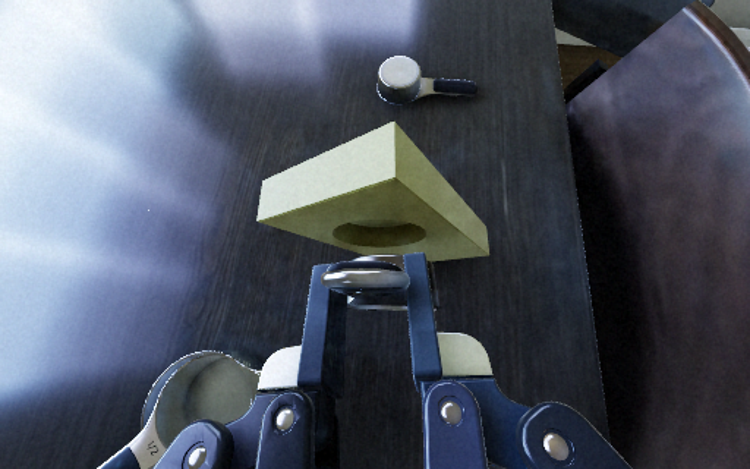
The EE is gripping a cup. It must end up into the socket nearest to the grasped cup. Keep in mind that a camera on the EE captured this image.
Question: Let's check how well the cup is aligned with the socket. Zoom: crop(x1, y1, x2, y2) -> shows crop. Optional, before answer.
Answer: crop(290, 180, 490, 380)
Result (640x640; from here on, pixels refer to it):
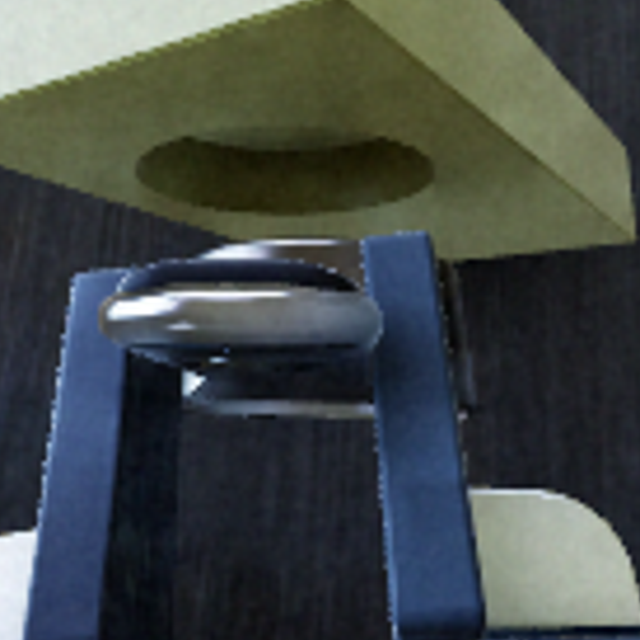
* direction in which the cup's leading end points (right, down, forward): [0.02, -0.95, 0.31]
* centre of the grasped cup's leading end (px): (311, 268)
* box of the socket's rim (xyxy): [134, 126, 435, 214]
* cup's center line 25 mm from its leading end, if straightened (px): (312, 397)
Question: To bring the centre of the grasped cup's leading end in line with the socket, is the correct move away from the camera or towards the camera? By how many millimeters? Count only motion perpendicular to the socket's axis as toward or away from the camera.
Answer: Hard to tell from this view: probably between 1.0 mm towards and 14.0 mm away. I'd look again from closer, or from another side.
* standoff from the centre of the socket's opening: 20.0 mm
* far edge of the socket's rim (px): (286, 215)
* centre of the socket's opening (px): (284, 178)
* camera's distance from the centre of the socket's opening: 17.9 cm
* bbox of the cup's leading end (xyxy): [170, 233, 455, 293]
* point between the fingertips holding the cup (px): (263, 302)
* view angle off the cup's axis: 78 degrees
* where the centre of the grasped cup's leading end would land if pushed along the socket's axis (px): (311, 173)
